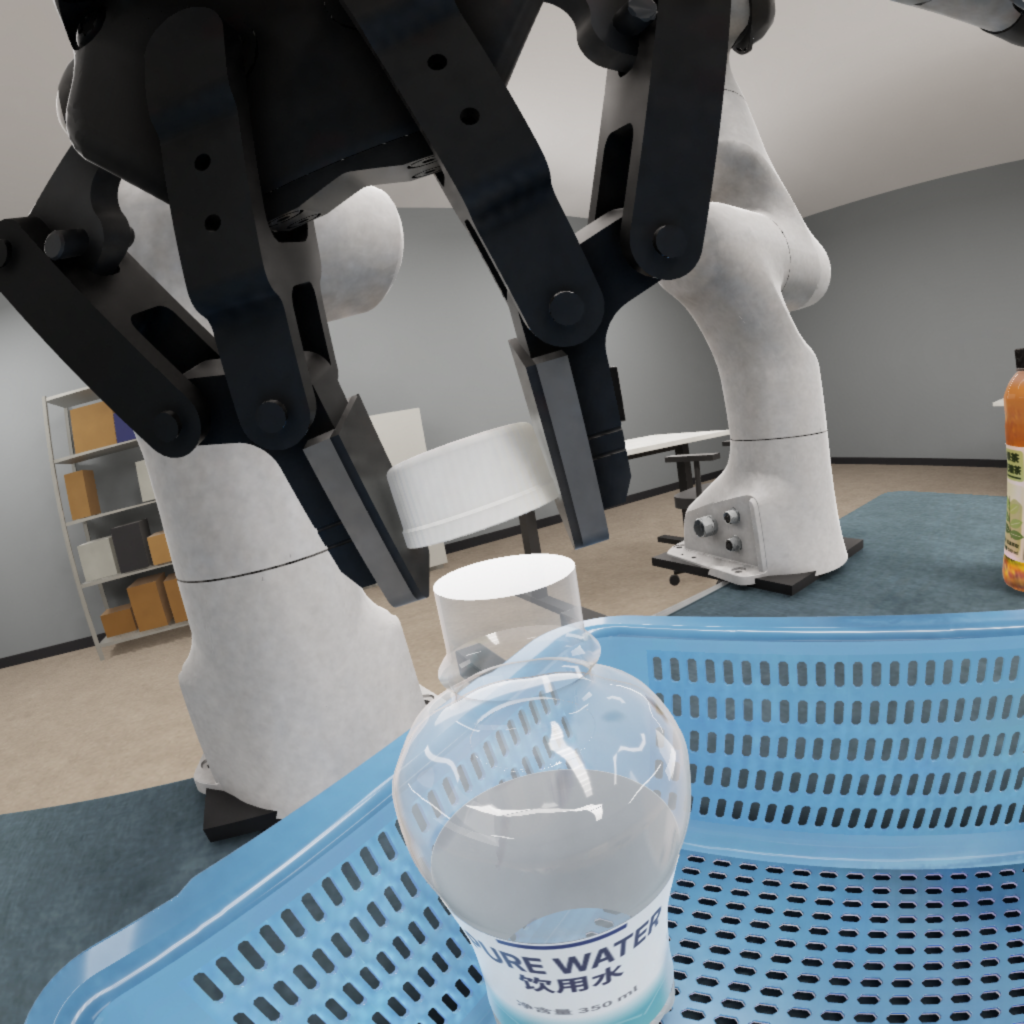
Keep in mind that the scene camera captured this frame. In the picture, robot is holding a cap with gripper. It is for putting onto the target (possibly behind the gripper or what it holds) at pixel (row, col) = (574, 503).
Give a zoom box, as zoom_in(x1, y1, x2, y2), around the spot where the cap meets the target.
zoom_in(300, 410, 600, 710)
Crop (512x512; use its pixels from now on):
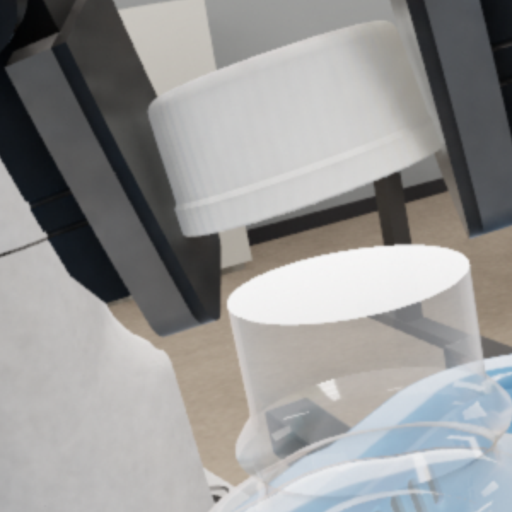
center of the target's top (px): [347, 280]
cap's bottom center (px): [313, 188]
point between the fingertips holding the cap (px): [317, 195]
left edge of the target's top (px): [226, 301]
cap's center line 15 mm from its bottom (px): [268, 60]
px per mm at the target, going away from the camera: 2.7
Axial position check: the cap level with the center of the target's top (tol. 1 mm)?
no
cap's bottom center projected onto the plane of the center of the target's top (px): [325, 258]
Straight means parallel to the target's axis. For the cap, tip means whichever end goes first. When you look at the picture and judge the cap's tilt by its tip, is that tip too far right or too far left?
The tip is too far right.
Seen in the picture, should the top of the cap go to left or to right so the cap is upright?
right
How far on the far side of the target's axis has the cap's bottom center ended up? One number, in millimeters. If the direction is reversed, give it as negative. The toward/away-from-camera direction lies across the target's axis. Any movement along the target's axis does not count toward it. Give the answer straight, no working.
10
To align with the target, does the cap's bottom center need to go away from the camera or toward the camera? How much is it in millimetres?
toward, 10 mm
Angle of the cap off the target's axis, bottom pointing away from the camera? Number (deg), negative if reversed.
-4
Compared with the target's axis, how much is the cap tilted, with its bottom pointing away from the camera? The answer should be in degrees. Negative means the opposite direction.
-4
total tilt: 10 degrees
